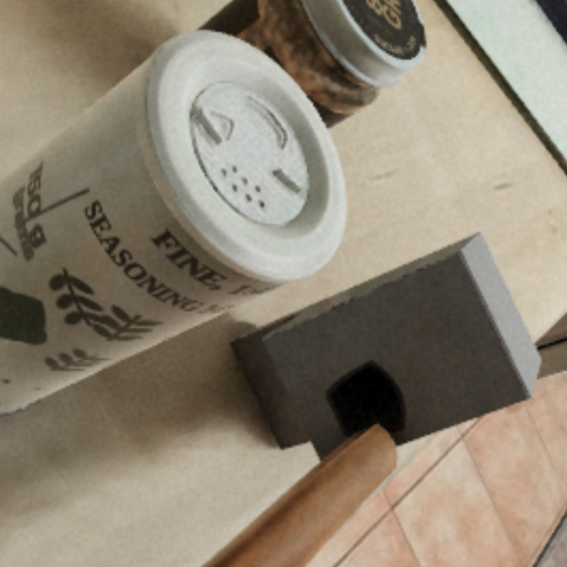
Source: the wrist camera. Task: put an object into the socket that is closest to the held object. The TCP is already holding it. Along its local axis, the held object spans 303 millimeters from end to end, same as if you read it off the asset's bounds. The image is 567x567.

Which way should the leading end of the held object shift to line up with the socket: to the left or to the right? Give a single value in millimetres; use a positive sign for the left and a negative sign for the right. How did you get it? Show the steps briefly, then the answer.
Leading end at [374, 447], socket at [366, 402]
Gap along the axis ≈ 2.9 mm
Pushed straight in, it lands at [377, 443]
Its miss has a component of 11.4 px to the right
Scale that way ≈ 3.61 px/mm
Offset = 11.4 / 3.61 = 3.2 mm
Answer: 3.2
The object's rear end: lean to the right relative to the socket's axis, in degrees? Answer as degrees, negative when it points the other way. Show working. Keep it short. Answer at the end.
Leading end at [374, 447]
50 mm back along its center line: [272, 542]
If it were straight, that would be at [312, 538]
The difference has a component of 41.9 px to the left
At about 4.48 px/mm, that's 41.9 / 4.48 = 9.4 mm
Its rear end leans asin(9.4 / 50) = 11° that way, so its leading end points to the right
Answer: -11
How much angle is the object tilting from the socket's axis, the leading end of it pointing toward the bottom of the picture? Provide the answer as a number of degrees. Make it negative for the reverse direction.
-4
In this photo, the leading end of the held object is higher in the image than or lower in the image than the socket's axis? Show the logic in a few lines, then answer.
Leading end at [374, 447], socket at [366, 402]
Gap along the axis ≈ 2.9 mm
Pushed straight in, it lands at [377, 443]
Its miss has a component of 39.2 px toward the bottom of the picture
Scale that way ≈ 3.53 px/mm
Offset = 39.2 / 3.53 = 11.1 mm
Answer: Lower
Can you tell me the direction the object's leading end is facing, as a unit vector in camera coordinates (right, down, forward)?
[0.49, -0.21, 0.84]
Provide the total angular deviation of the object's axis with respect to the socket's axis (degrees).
11
